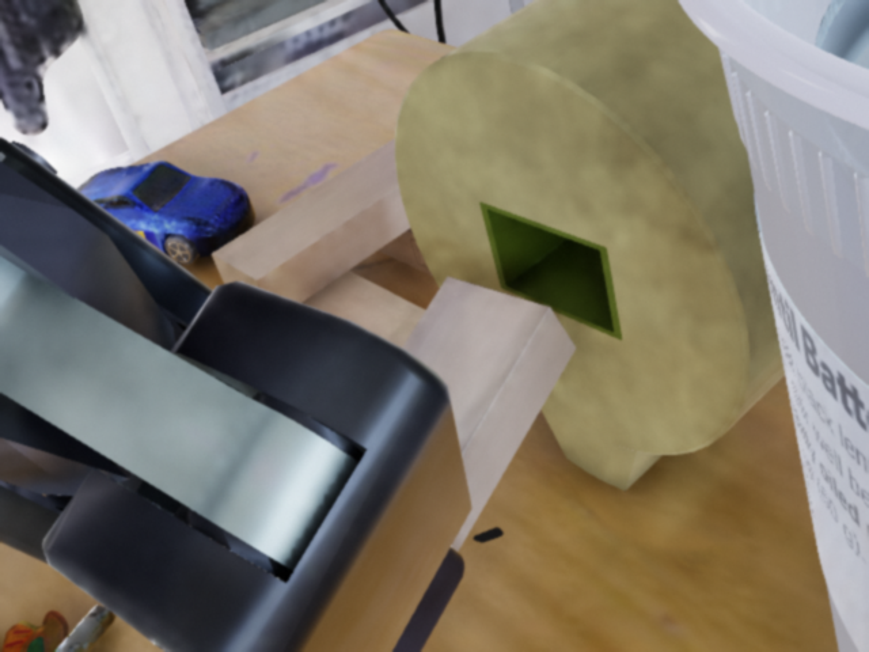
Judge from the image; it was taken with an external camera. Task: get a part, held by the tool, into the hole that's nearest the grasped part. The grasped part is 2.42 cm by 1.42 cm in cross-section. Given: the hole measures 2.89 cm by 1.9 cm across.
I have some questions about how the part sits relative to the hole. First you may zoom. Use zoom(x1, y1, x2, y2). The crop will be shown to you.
zoom(400, 170, 670, 440)
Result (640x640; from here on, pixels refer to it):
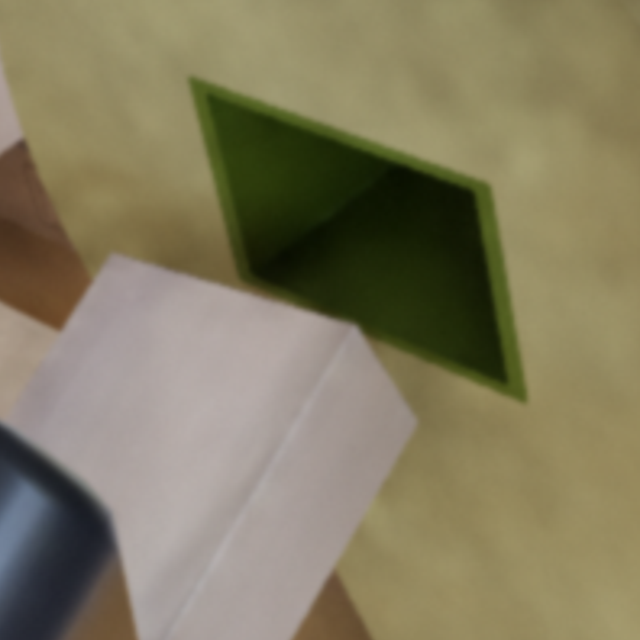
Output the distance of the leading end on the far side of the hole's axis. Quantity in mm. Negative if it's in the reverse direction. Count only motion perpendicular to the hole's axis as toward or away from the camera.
2
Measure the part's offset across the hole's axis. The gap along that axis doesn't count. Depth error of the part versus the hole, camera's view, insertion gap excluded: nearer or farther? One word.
farther
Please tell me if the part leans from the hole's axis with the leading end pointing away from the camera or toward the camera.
toward
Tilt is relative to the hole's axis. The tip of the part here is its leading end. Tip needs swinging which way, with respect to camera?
Away from the camera.
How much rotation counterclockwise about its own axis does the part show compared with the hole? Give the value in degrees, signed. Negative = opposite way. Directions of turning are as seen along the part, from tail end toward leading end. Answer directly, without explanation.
-1.7
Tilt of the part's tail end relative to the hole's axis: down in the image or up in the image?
down
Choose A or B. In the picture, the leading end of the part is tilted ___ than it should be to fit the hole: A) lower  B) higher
B
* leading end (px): (264, 334)
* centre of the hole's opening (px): (354, 236)
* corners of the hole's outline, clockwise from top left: (205, 92), (474, 190), (509, 386), (250, 275)
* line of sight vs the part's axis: 70.6 deg
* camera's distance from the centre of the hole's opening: 20.3 cm
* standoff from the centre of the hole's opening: 11 mm
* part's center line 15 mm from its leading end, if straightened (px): (128, 441)
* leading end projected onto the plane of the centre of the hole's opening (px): (358, 261)
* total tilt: 20.9 deg
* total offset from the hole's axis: 3 mm
